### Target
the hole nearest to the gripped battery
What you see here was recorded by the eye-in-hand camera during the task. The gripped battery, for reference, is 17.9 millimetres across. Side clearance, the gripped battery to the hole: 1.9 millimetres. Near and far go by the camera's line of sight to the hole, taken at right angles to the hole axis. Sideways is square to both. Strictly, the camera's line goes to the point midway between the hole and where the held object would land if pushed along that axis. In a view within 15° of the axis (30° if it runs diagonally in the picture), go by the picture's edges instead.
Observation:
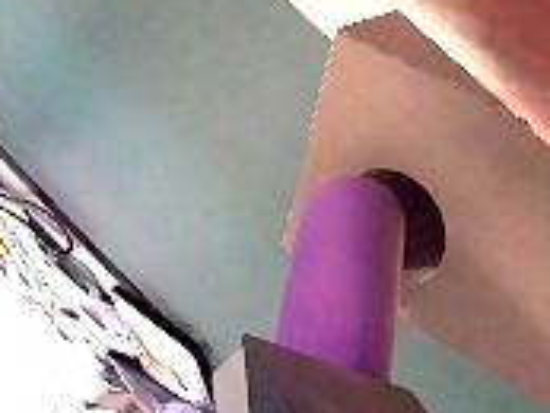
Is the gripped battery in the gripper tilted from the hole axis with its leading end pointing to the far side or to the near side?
far side
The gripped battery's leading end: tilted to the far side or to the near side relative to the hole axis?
far side
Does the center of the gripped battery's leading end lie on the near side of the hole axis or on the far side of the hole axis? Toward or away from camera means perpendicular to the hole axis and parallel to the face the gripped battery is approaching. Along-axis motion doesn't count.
far side
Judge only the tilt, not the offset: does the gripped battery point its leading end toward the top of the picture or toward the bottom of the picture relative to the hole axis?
up
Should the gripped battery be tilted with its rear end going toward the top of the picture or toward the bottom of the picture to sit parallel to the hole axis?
up
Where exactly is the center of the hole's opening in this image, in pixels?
x=390, y=228
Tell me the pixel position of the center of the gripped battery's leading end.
x=353, y=216
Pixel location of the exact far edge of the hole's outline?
x=349, y=253
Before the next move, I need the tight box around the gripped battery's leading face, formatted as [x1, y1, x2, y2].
[302, 172, 405, 256]
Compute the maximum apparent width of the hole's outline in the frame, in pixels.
124 px
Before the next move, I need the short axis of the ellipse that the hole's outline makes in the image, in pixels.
99 px
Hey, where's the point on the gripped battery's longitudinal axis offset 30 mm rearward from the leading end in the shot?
x=334, y=336
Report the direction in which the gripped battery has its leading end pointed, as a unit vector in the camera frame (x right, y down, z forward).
[0.14, -0.64, 0.76]
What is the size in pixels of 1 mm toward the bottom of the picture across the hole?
5.7
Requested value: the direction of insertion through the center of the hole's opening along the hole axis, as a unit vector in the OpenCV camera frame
[0.57, -0.36, 0.74]
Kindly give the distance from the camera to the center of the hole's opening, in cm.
17.0 cm
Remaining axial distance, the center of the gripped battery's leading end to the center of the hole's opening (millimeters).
5 mm
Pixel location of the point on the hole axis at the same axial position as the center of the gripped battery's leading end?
x=375, y=238
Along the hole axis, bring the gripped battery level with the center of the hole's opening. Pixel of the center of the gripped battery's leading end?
x=369, y=206
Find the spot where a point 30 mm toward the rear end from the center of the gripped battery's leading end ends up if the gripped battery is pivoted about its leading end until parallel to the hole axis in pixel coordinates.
x=246, y=280
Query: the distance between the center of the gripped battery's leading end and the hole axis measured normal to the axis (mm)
5 mm
